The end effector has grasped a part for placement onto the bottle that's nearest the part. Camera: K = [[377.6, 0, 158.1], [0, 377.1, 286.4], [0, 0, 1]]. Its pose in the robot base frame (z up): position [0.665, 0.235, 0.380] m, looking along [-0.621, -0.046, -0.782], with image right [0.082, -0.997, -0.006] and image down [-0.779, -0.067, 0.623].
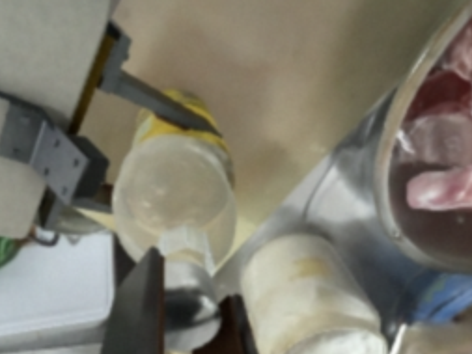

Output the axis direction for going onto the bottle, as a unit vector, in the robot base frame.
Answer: [0.00, 0.00, -1.00]

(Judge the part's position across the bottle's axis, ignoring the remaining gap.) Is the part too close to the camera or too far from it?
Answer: Too far

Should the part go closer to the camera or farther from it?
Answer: Closer

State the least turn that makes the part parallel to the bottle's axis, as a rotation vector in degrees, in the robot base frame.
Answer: [-1, 0, 0]

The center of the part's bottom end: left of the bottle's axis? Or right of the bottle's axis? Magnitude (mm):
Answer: 4.0 mm left

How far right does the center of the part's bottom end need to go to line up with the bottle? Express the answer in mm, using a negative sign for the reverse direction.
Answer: 4.0

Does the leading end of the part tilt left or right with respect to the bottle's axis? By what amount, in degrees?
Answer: 1.0 degrees left

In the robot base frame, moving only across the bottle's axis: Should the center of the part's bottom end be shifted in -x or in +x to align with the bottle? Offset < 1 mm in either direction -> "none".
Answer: +x
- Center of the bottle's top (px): (185, 270)
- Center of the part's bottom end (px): (176, 291)
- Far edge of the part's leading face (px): (178, 319)
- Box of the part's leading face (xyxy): [139, 260, 214, 319]
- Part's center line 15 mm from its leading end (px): (178, 317)
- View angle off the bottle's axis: 36.2 degrees
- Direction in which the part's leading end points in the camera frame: [-0.01, -0.62, 0.79]
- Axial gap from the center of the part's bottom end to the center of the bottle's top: 6.4 mm
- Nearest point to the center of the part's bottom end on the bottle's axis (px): (186, 280)
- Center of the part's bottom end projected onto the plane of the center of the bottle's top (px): (176, 281)
